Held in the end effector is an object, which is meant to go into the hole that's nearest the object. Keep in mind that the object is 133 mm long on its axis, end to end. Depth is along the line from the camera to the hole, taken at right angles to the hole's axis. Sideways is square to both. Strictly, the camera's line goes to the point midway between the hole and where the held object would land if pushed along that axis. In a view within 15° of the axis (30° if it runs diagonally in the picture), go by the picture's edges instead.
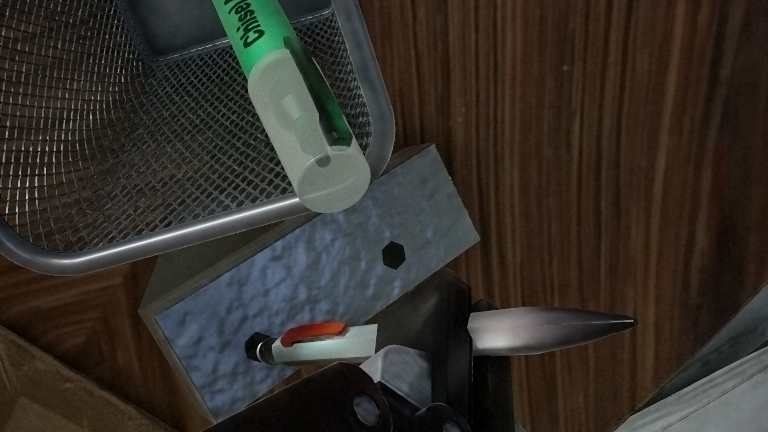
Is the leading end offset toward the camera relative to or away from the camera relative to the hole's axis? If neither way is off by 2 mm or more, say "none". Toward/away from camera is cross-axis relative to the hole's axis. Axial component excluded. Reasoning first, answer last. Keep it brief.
Leading end at (266,352), hole at (258,347)
Gap along the axis ≈ 10.9 mm
Pushed straight in, it lands at (253,347)
Its miss has a component of 4.7 px toward the camera
Scale that way ≈ 3.12 px/mm
Offset = 4.7 / 3.12 = 1.5 mm
So: none

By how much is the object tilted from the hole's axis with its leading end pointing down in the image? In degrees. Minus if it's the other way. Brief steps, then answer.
Leading end at (266,352)
50 mm back along its center line: (357,344)
If it were straight, that would be at (339,378)
The difference has a component of 37.7 px up in the image
At about 4.26 px/mm, that's 37.7 / 4.26 = 8.8 mm
Its back end leans asin(8.8 / 50) = 10° that way, so its leading end points down in the image
So: 10

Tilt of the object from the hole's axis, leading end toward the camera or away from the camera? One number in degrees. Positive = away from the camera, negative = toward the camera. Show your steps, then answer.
Leading end at (266,352)
50 mm back along its center line: (357,344)
If it were straight, that would be at (339,378)
The difference has a component of 8.3 px away from the camera
At about 3.74 px/mm, that's 8.3 / 3.74 = 2.2 mm
Its back end leans asin(2.2 / 50) = 3° that way, so its leading end points toward the camera
So: -3

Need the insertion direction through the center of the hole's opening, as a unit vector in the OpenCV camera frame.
[-0.47, 0.02, 0.88]

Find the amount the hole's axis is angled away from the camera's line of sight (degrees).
21°

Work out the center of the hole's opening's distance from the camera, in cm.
25.9 cm

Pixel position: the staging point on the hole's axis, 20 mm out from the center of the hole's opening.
(282,355)

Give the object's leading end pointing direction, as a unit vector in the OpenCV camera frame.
[-0.56, 0.17, 0.81]
